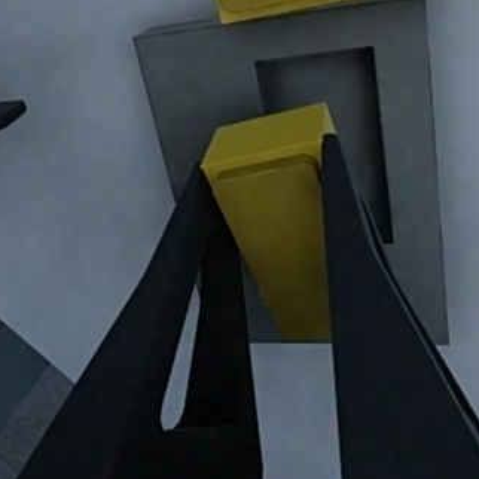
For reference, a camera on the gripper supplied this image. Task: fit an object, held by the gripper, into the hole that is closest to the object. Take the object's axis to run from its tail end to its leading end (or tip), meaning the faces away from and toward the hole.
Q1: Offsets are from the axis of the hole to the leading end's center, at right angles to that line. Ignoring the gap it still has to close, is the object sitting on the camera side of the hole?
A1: No
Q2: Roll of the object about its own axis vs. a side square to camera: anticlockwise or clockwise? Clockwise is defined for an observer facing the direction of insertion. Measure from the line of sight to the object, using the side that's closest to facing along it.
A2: anticlockwise
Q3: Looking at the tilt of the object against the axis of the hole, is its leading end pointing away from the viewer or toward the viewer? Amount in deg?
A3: toward, 8.2°
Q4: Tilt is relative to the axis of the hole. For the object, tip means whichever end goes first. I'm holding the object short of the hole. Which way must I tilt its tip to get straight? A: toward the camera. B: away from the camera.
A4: B
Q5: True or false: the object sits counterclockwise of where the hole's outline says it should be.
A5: True.
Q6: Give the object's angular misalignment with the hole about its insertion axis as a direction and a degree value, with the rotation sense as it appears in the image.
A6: anticlockwise 8.3 deg
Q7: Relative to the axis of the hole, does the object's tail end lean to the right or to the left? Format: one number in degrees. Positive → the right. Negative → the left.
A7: 3.1
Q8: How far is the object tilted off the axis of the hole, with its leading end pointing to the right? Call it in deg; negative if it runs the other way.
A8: -3.1
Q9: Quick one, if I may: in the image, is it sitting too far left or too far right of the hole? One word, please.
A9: left
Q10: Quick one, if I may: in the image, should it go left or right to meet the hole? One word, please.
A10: right
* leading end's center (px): [304, 205]
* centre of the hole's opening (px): [326, 155]
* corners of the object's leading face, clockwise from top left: [217, 127], [325, 101], [382, 274], [287, 287]
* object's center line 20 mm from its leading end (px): [298, 253]
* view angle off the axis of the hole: 25.2°
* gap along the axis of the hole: 19.2 mm
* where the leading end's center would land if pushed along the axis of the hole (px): [311, 176]
